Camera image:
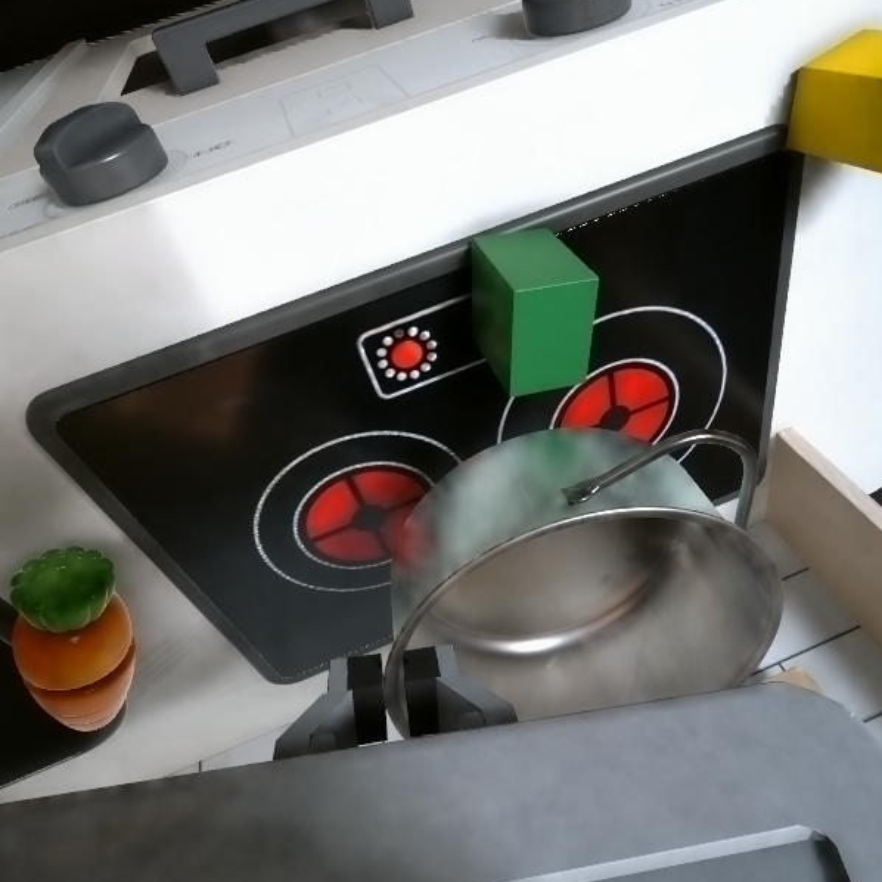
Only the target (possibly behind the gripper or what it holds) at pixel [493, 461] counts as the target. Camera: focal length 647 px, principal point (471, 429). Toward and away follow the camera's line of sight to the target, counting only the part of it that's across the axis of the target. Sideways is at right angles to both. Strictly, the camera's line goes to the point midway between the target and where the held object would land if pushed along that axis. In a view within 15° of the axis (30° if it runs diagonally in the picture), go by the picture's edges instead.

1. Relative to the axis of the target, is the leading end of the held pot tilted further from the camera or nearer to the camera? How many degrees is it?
Further, 7.1°
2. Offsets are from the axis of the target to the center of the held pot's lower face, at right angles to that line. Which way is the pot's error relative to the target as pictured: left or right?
Right
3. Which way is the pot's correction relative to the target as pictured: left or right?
Left
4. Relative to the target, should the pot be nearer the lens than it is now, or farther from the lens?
Farther
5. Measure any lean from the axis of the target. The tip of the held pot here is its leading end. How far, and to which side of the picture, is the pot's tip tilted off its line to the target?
5.1° to the right
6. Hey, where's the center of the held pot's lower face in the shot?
(542, 542)
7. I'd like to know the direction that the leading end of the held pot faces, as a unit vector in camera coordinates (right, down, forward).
[-0.18, -0.55, 0.81]
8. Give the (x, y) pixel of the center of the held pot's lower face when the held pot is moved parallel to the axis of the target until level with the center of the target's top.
(497, 456)
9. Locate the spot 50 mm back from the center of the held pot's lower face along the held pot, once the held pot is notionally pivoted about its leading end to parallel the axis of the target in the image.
(606, 663)
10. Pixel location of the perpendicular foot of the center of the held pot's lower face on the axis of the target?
(537, 548)
